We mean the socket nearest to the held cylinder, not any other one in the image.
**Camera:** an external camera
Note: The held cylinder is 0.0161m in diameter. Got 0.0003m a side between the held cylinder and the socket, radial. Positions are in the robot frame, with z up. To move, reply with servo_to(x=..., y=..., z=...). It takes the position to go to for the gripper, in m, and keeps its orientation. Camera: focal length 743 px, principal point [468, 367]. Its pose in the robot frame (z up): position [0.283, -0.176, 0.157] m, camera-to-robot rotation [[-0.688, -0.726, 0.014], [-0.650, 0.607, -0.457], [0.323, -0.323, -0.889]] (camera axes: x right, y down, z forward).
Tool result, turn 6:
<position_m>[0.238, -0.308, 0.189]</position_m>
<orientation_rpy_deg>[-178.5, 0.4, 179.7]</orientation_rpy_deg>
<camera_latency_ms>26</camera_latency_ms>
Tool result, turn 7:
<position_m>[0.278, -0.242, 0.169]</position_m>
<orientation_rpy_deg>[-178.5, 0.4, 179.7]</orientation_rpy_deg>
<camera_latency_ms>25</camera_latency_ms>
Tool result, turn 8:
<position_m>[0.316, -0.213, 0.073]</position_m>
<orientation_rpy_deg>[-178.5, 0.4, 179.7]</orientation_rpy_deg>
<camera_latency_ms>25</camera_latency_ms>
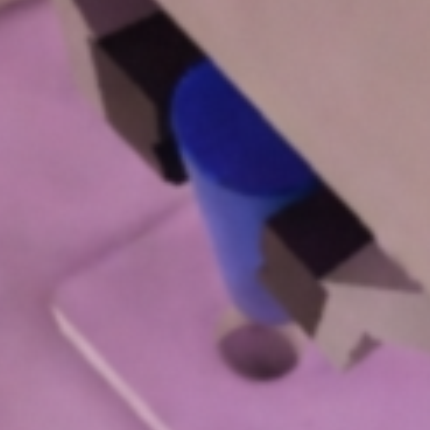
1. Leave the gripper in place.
servo_to(x=0.316, y=-0.213, z=0.073)

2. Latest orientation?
[-178.5, 0.4, 179.7]
